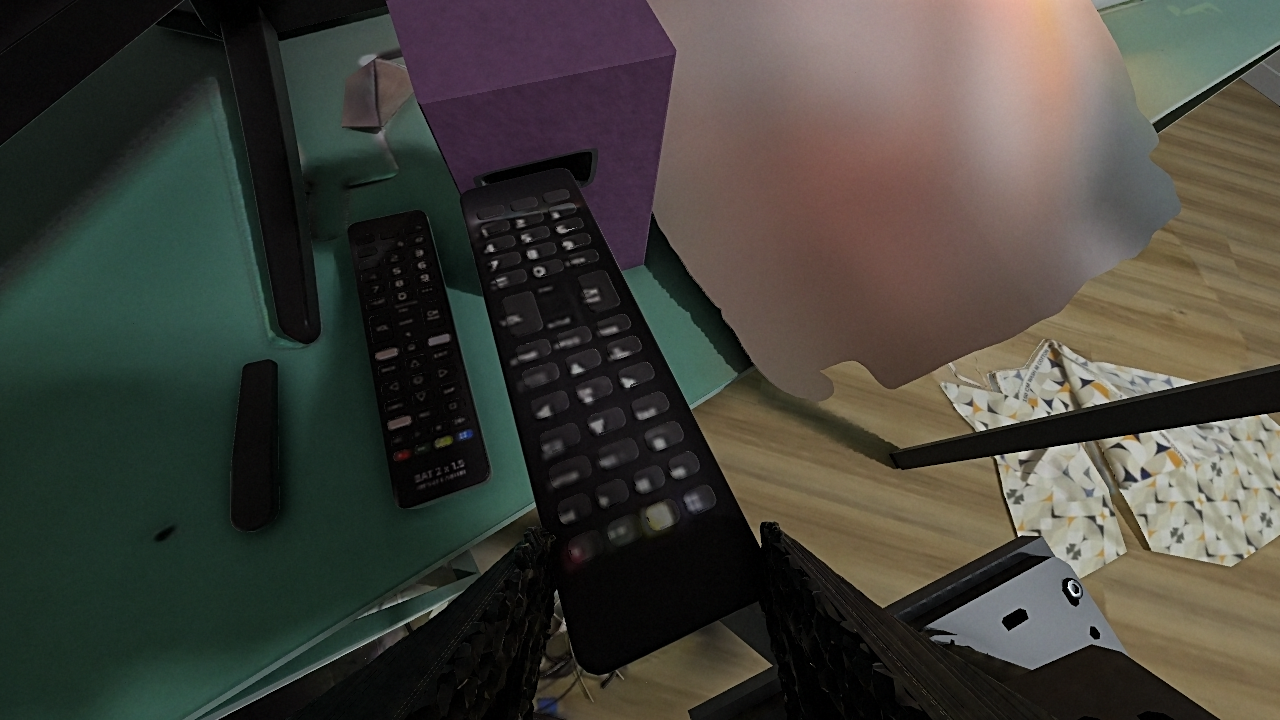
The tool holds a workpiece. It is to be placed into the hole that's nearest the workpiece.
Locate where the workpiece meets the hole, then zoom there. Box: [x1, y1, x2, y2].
[260, 10, 760, 510]
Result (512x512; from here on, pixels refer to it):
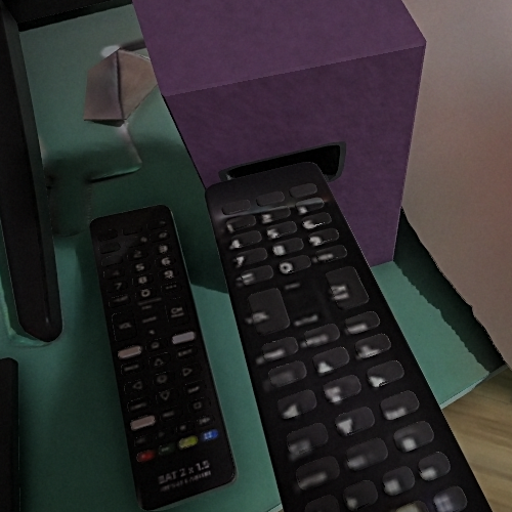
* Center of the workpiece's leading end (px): [265, 188]
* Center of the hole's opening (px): [287, 174]
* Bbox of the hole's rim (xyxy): [227, 145, 340, 200]
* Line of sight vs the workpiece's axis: 35°
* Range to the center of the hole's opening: 19.7 cm
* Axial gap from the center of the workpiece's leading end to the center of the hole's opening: 4 mm
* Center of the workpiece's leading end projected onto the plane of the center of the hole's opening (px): [262, 181]

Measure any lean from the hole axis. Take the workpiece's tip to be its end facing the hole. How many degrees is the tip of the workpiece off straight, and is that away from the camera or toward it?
12°, away from the camera

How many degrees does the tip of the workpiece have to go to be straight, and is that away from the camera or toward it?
12°, toward the camera

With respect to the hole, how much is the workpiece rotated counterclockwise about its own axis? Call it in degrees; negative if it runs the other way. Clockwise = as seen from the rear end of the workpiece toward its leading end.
+1

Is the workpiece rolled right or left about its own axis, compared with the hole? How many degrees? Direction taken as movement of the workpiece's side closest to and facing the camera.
1° left

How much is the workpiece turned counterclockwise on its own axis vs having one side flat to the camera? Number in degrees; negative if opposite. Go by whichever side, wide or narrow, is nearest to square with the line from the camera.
-3
